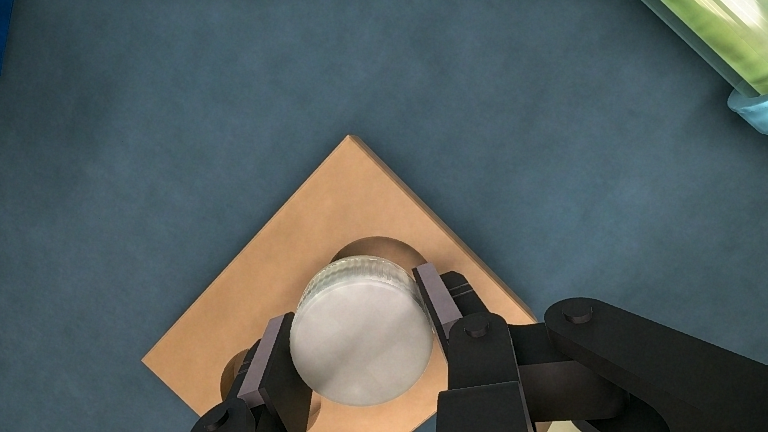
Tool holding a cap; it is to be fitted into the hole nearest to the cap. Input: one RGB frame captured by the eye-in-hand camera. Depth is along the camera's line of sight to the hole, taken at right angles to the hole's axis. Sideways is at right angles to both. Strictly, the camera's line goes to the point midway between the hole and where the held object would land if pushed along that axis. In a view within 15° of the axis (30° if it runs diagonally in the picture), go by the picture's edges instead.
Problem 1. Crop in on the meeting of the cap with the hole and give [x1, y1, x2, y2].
[280, 232, 480, 432]
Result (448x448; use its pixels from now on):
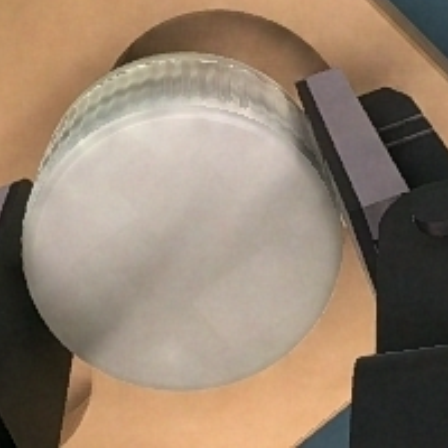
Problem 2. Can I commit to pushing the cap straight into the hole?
Not yet. Tilt the cap's back end 10 degrees to the left, pivoting on its leading end. Shift the cap 2.4 mm to the right and 1.0 mm nearer to the camera. Then guide it straight in.
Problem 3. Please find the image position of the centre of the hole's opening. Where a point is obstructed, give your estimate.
(222,136)
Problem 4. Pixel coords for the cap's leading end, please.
(185,186)
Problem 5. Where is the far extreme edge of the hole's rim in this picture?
(178,246)
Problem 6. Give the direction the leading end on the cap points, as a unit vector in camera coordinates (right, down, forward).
[-0.05, -0.20, 0.98]
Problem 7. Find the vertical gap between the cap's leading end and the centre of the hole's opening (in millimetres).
19.9
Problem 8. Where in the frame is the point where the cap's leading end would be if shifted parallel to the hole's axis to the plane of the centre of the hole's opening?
(206,135)
